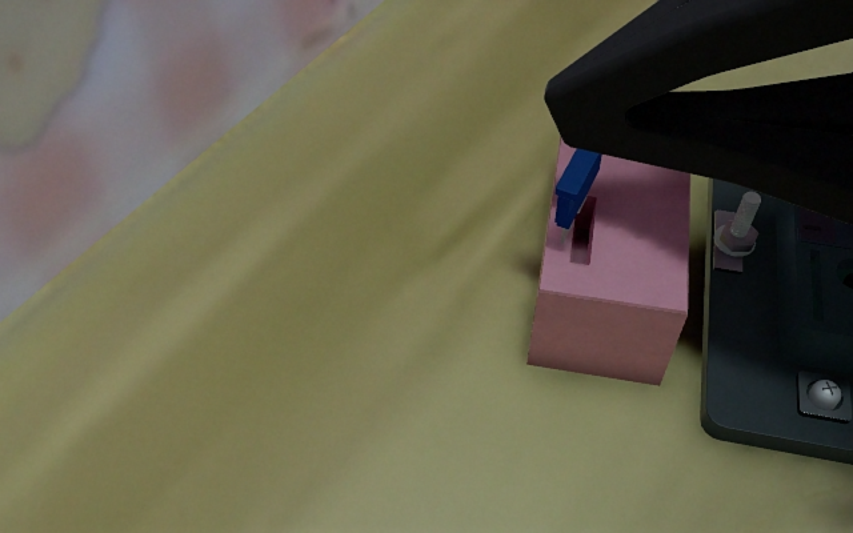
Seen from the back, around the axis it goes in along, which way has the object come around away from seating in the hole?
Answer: Clockwise
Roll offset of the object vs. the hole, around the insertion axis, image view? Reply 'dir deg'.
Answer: cw 15
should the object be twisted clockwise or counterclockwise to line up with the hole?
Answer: counterclockwise
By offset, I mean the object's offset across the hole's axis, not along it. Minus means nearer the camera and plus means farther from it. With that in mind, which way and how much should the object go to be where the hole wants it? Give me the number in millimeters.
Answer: -1.7 mm
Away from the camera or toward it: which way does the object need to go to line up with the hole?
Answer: toward
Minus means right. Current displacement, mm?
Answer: 2.4 mm
